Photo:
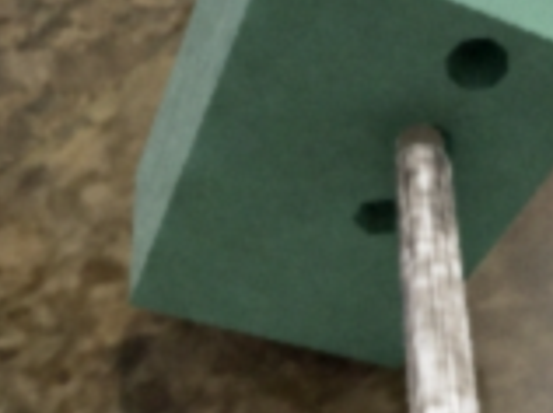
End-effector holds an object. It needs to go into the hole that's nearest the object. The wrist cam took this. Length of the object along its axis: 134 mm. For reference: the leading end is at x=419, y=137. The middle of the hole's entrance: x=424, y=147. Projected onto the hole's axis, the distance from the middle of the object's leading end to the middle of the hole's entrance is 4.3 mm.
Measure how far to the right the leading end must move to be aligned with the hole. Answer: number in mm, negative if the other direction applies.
1
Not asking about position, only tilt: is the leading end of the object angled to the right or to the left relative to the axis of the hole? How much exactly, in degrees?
left, 1°
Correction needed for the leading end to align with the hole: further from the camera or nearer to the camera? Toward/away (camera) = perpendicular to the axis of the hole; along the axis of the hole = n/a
further
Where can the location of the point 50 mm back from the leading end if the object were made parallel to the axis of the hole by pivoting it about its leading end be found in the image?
x=434, y=366
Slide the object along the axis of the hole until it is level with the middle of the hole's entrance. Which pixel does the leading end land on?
x=418, y=119
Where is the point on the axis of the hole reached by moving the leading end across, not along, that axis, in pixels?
x=426, y=164
